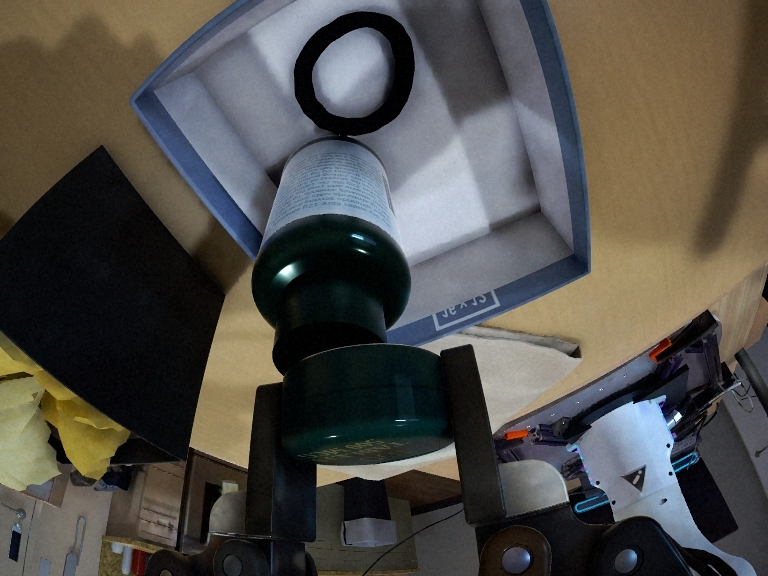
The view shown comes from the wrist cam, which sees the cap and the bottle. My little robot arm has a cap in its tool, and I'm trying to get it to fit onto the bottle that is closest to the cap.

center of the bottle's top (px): [330, 360]

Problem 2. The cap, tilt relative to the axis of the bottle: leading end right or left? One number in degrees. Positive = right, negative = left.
-2

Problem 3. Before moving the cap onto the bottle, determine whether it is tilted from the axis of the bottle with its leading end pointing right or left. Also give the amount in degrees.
left, 2°
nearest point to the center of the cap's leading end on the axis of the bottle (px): [330, 390]
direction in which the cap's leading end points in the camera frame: [-0.11, -0.81, 0.58]
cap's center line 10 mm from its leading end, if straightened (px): [368, 417]
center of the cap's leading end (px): [365, 380]

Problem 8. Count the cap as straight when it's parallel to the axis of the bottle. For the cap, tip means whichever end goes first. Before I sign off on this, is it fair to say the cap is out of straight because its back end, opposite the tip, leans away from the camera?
Yes

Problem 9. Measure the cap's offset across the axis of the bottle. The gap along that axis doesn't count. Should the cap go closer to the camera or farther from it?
Farther

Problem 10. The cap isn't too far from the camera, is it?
No, it isn't.
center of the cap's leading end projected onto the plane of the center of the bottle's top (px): [363, 349]

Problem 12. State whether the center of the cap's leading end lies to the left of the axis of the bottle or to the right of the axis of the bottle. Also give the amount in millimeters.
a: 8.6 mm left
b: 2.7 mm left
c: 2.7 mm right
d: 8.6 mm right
d
